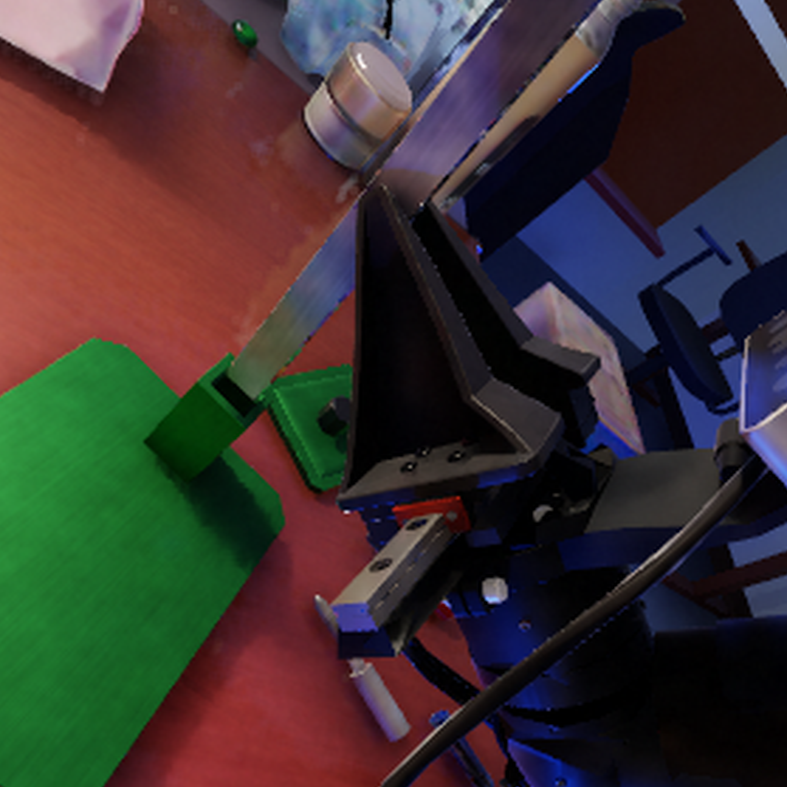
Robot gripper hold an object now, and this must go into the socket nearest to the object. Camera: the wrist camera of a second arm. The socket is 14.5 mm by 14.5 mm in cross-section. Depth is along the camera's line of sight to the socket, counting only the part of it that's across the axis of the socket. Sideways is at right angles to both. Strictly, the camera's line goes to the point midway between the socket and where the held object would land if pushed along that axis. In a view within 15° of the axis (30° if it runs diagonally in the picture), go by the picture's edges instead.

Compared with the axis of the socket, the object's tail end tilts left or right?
Left
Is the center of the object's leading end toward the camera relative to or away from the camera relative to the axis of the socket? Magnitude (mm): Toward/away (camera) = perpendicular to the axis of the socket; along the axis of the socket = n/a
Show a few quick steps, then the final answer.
Leading end at (247, 380), socket at (238, 389)
Gap along the axis ≈ 7.0 mm
Pushed straight in, it lands at (237, 390)
Its miss has a component of 1.2 px toward the camera
Scale that way ≈ 1.84 px/mm
Offset = 1.2 / 1.84 = 0.7 mm
Answer: Toward, 0.7 mm
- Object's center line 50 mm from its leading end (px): (326, 283)
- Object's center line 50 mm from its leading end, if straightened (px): (333, 293)
